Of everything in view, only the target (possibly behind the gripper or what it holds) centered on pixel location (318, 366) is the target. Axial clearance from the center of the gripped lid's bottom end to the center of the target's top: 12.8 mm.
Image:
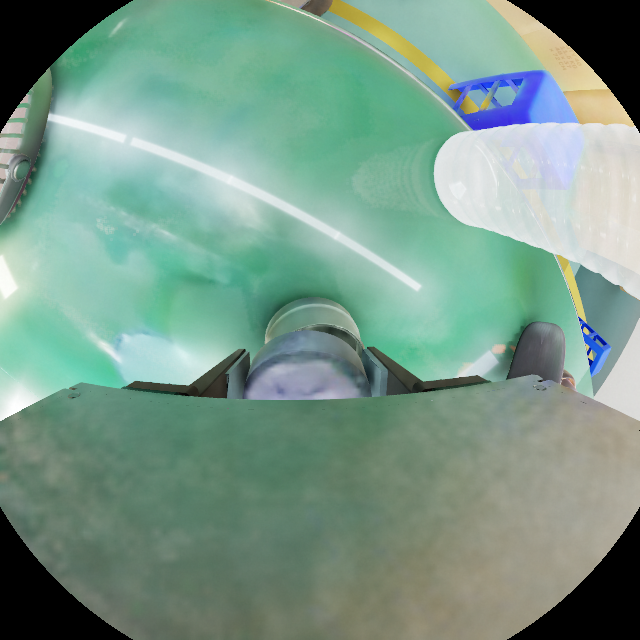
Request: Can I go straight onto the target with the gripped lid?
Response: No. Tilt the gripped lid's tail end 6° right and 4° away from the camera, pivoting on its leading end. Shift the gripped lid 8.1 mm right and 1.7 mm away from the camera. Then push it straight on.
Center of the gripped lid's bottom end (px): (306, 381)
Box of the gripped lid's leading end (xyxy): [249, 330, 364, 420]
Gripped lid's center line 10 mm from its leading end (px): (306, 394)
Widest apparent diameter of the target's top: 100 px
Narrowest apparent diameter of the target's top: 77 px
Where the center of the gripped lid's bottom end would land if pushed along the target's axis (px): (304, 367)
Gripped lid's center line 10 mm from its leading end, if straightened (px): (309, 394)
